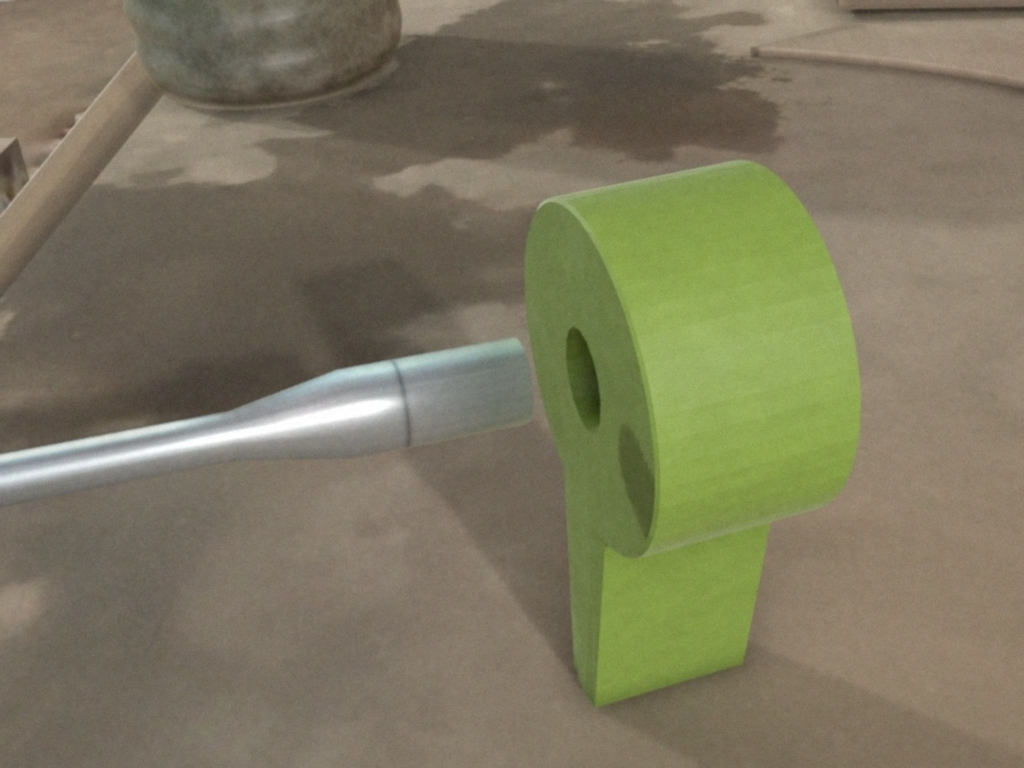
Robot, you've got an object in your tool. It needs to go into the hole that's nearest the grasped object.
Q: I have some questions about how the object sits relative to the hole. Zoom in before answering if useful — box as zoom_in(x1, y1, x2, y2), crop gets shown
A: zoom_in(220, 130, 680, 590)
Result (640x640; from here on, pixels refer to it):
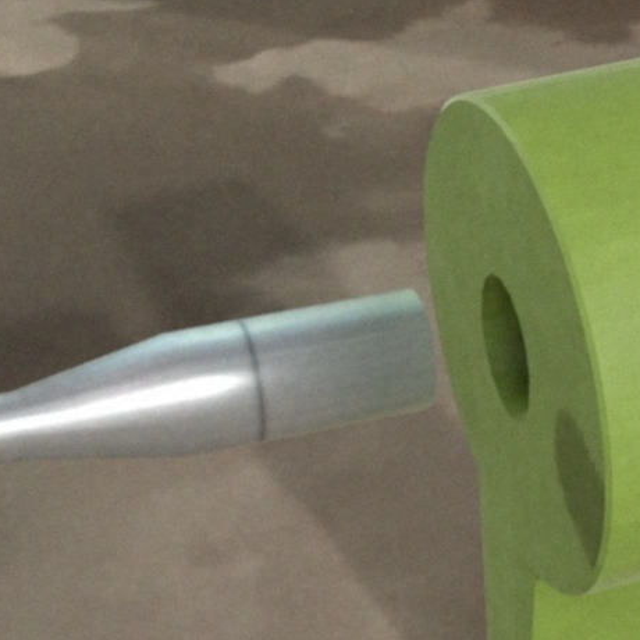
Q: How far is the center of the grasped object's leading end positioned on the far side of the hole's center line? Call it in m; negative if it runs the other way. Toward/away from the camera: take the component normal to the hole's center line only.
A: -0.007
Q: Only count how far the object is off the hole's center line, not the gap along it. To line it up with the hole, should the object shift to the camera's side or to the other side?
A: the other side
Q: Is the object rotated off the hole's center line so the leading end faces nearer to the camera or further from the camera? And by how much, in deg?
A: 0 deg
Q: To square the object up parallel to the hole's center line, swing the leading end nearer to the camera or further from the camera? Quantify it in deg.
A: 0 deg
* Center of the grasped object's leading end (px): [420, 348]
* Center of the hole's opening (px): [504, 348]
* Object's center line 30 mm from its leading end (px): [174, 401]
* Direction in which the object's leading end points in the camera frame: [0.95, -0.21, 0.24]
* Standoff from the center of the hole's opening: 0.012 m
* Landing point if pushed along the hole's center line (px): [515, 325]
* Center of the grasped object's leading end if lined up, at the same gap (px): [412, 370]
